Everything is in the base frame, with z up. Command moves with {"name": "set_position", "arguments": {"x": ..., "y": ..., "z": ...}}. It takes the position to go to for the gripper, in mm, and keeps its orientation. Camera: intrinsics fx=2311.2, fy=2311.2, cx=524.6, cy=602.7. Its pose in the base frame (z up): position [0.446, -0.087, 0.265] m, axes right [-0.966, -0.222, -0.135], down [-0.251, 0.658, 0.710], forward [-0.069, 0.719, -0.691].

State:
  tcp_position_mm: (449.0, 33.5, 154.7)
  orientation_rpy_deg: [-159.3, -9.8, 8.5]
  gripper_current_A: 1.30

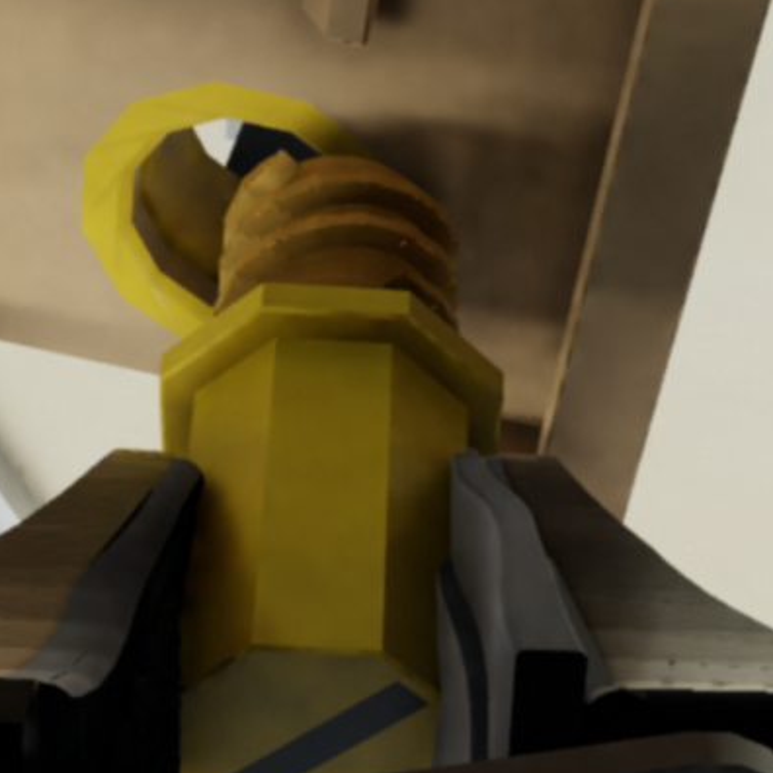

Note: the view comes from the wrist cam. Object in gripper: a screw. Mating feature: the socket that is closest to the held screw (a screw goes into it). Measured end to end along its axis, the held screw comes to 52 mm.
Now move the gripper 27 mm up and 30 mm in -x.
{"name": "set_position", "arguments": {"x": 419.0, "y": 33.5, "z": 181.7}}
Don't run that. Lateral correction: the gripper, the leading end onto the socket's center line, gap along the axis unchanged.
{"name": "set_position", "arguments": {"x": 456.7, "y": 39.3, "z": 154.7}}
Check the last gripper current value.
1.30 A
